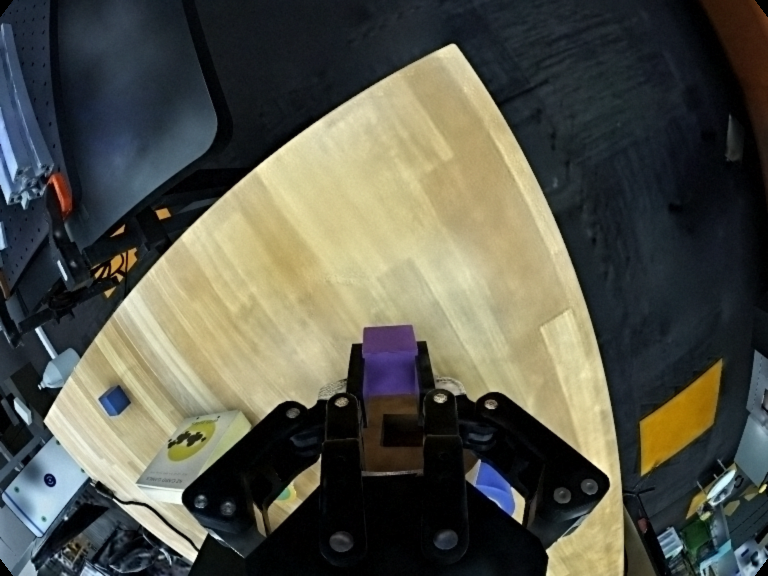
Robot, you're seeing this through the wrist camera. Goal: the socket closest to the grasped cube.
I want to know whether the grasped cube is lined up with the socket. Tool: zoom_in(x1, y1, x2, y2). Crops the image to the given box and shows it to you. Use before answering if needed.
zoom_in(320, 310, 490, 480)
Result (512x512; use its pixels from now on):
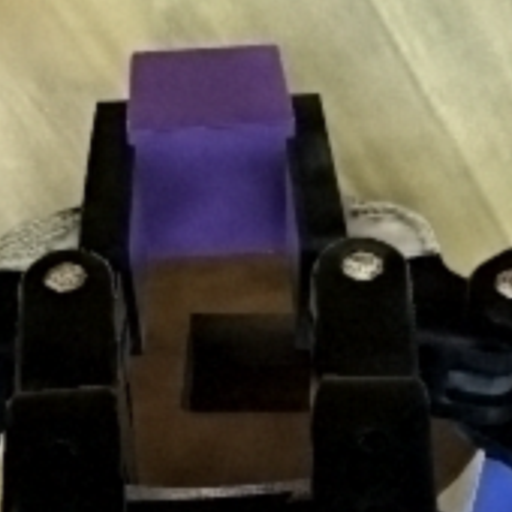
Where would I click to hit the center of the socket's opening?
[256, 360]
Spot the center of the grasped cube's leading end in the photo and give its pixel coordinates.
[214, 209]
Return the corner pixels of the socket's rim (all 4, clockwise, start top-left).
[190, 313], [325, 312], [331, 411], [179, 411]
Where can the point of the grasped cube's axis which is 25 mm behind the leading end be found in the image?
[207, 87]
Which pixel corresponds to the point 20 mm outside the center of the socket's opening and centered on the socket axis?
[255, 283]
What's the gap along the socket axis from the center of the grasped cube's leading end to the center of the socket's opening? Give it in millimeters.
35.8 mm
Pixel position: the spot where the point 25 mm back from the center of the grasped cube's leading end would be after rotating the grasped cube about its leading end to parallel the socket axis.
[208, 84]
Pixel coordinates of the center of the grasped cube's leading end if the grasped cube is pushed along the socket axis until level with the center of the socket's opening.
[220, 354]
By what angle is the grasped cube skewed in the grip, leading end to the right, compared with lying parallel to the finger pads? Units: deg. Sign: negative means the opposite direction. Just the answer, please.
0
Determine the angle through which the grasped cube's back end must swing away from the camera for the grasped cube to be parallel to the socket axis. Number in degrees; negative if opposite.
2
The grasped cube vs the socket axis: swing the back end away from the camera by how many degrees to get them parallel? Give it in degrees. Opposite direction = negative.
2
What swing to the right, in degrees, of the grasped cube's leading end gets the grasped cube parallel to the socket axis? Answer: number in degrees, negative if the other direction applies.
0
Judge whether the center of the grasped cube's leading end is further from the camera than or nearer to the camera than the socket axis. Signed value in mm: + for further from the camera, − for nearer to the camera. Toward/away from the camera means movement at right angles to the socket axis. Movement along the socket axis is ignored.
2.0
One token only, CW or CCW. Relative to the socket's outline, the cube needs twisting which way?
CW
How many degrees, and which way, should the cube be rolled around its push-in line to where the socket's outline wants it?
5° clockwise.
